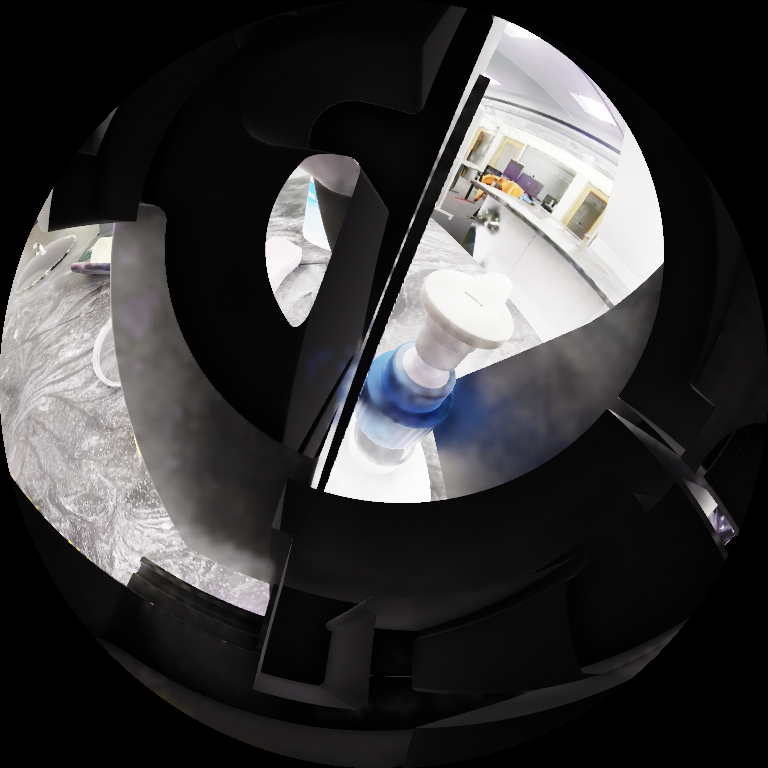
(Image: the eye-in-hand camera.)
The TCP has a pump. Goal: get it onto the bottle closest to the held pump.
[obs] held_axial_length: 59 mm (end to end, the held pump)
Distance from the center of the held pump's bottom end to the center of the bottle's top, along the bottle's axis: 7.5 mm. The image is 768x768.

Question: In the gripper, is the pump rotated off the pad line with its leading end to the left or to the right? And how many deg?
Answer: 0°
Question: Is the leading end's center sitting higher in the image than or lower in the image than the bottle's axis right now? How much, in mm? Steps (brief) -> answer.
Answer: Leading end at (393, 412), bottle at (386, 434)
Gap along the axis ≈ 7.5 mm
Pushed straight on, it lands at (387, 420)
Its miss has a component of 14.4 px toward the top of the picture
Scale that way ≈ 2.28 px/mm
Offset = 14.4 / 2.28 = 6.3 mm
=> 6.3 mm higher
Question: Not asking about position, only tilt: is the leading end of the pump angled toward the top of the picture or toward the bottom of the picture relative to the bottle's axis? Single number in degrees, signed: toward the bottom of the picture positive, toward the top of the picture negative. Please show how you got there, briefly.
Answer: Leading end at (393, 412)
50 mm back along its center line: (457, 322)
If it were straight, that would be at (457, 323)
The difference has a component of 0.8 px toward the top of the picture
At about 3.02 px/mm, that's 0.8 / 3.02 = 0.3 mm
Its top leans asin(0.3 / 50) = 0° that way
=> 0
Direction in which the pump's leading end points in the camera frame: [-0.28, 0.52, 0.81]
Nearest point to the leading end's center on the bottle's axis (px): (392, 427)
